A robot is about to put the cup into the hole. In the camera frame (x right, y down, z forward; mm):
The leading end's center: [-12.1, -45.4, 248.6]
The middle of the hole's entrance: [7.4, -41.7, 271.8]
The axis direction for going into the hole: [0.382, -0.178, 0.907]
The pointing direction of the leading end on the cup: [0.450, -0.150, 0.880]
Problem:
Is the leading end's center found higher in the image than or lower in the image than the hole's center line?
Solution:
higher

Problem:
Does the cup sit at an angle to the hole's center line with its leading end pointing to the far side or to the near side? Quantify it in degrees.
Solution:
4° to the near side

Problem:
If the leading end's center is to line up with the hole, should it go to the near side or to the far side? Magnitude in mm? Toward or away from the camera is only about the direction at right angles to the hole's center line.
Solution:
9 mm to the near side

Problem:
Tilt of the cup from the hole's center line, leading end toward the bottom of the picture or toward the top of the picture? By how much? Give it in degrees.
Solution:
2° down
